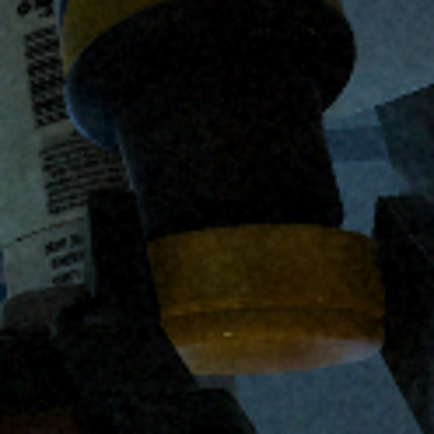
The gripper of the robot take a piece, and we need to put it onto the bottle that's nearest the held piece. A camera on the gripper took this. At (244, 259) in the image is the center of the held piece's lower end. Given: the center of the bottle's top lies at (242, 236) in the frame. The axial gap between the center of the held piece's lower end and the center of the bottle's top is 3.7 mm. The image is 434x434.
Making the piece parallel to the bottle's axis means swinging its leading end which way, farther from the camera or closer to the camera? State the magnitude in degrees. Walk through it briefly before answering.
Leading end at (244, 259)
10 mm back along its center line: (249, 323)
If it were straight, that would be at (257, 321)
The difference has a component of 1.8 px farther from the camera
At about 1.85 px/mm, that's 1.8 / 1.85 = 1.0 mm
Its rear end leans asin(1.0 / 10) = 6° that way, so its leading end points closer to the camera
So: Farther, 6°
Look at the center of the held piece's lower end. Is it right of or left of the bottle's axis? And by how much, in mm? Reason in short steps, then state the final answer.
Leading end at (244, 259), bottle at (242, 236)
Gap along the axis ≈ 3.7 mm
Pushed straight on, it lands at (240, 237)
Its miss has a component of 2.3 px left
Scale that way ≈ 6.55 px/mm
Offset = 2.3 / 6.55 = 0.4 mm
So: Left, 0.4 mm
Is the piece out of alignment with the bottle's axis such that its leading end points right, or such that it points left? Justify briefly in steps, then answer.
Leading end at (244, 259)
10 mm back along its center line: (249, 323)
If it were straight, that would be at (257, 321)
The difference has a component of 8.0 px left
At about 6.74 px/mm, that's 8.0 / 6.74 = 1.2 mm
Its rear end leans asin(1.2 / 10) = 7° that way, so its leading end points right
So: Right
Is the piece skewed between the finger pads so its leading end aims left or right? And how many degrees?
Left, 2°
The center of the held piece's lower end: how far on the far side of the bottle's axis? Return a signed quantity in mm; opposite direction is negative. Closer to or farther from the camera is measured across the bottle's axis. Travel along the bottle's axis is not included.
0.1
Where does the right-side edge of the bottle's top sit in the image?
(346, 216)
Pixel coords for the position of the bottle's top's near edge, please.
(234, 198)
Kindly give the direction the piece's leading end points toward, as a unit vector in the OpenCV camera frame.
[-0.03, -0.96, 0.29]
